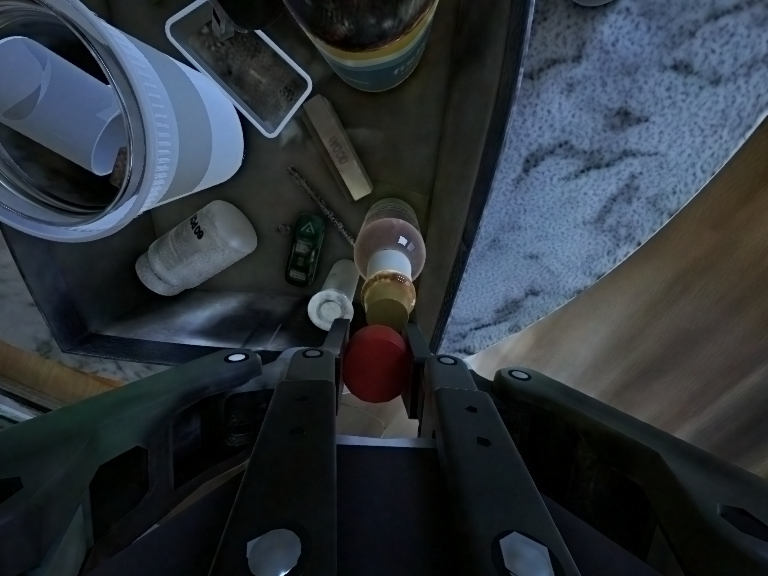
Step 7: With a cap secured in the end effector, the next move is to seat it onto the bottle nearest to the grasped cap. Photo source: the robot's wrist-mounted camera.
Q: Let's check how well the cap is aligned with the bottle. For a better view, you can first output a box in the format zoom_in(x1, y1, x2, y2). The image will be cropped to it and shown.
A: zoom_in(290, 270, 430, 410)
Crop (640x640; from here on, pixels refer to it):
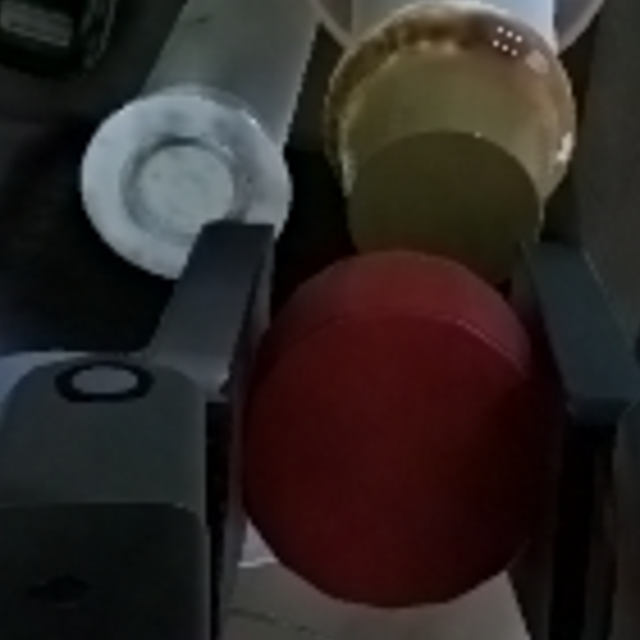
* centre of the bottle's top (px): (443, 216)
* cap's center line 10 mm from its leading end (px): (396, 437)
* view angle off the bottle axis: 30°
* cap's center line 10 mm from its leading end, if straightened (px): (388, 462)
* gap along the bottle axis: 17.1 mm
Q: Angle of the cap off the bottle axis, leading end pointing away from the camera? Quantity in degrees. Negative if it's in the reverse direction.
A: +13
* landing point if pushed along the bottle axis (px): (405, 276)
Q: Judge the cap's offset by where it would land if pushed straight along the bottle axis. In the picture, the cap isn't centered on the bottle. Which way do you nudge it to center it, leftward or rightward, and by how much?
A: Rightward, 3.2 mm
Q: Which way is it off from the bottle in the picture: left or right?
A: Left
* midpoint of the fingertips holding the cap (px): (388, 339)
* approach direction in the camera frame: [0.03, -0.41, 0.91]
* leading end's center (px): (395, 384)
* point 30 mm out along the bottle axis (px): (434, 418)
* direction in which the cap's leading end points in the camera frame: [-0.03, -0.20, 0.98]
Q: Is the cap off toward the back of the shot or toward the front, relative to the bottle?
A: Toward the back
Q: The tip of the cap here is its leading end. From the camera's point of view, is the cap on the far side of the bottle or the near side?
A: The far side
